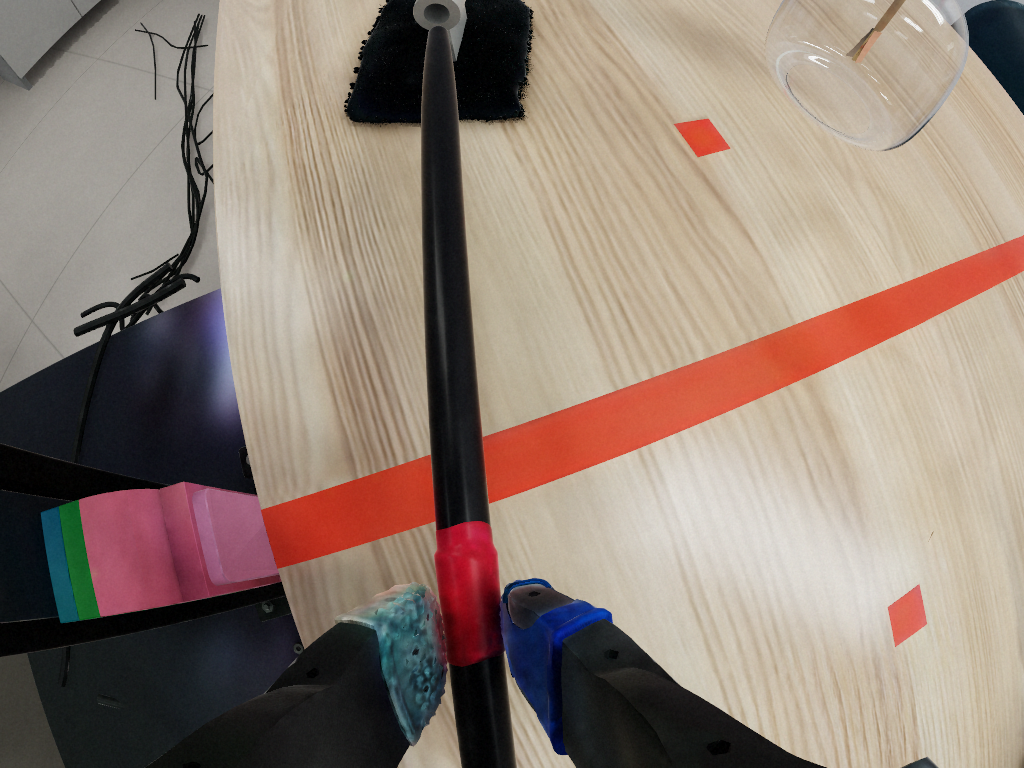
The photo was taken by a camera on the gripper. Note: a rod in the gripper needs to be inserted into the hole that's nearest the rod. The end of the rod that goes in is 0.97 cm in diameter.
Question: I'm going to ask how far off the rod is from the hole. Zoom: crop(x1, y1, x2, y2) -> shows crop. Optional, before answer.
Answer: crop(380, 0, 490, 110)
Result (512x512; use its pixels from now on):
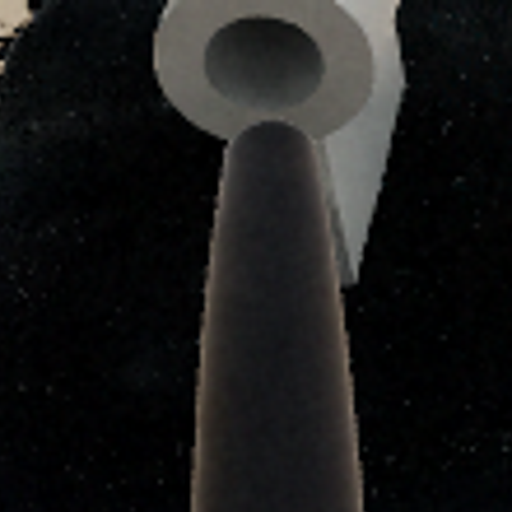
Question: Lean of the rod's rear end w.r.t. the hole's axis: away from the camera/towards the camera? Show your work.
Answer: Leading end at (270, 143)
30 mm back along its center line: (272, 349)
If it were straight, that would be at (201, 368)
The difference has a component of 31.6 px towards the camera
At about 9.76 px/mm, that's 31.6 / 9.76 = 3.2 mm
Its rear end leans asin(3.2 / 30) = 6° that way, so its leading end points away from the camera
=> Towards
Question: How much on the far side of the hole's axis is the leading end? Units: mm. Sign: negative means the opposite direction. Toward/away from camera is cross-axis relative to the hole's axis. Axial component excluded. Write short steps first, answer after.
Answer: Leading end at (270, 143), hole at (263, 64)
Gap along the axis ≈ 15.8 mm
Pushed straight in, it lands at (302, 44)
Its miss has a component of 28.6 px towards the camera
Scale that way ≈ 8.99 px/mm
Offset = 28.6 / 8.99 = 3.2 mm
=> -3.2
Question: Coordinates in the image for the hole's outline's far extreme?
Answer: (249, 108)
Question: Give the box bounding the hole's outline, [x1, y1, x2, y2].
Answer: [203, 16, 324, 110]
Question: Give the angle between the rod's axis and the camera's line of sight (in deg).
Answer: 32
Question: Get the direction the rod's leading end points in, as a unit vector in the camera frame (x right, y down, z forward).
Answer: [-0.10, -0.94, 0.31]
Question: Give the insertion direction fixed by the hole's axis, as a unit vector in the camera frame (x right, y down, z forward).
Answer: [0.08, -0.96, 0.27]
